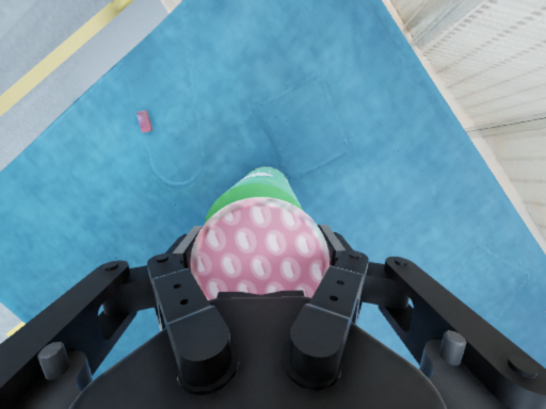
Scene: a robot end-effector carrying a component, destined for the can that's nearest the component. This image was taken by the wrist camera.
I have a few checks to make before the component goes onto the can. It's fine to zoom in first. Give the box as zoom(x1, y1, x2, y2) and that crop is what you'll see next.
zoom(150, 150, 380, 380)
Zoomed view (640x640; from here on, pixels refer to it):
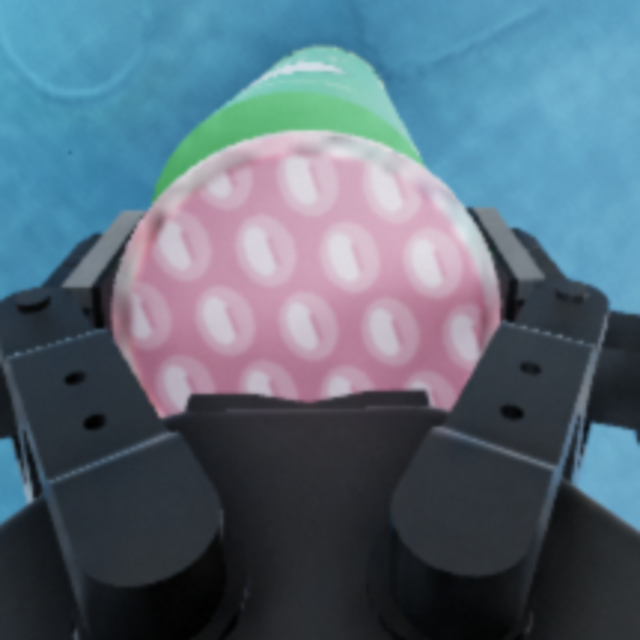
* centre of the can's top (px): [296, 237]
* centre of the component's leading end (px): [309, 316]
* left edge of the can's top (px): [147, 219]
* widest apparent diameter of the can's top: 296 px
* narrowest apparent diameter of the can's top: 280 px
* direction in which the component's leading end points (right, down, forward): [-0.04, -0.16, 0.99]
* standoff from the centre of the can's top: 32.2 mm
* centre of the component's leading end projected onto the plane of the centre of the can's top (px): [313, 259]
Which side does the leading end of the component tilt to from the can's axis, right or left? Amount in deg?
left, 2°
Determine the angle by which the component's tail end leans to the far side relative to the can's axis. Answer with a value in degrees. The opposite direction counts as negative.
-1
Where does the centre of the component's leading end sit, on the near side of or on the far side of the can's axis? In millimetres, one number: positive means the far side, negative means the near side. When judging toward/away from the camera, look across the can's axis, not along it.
4.7
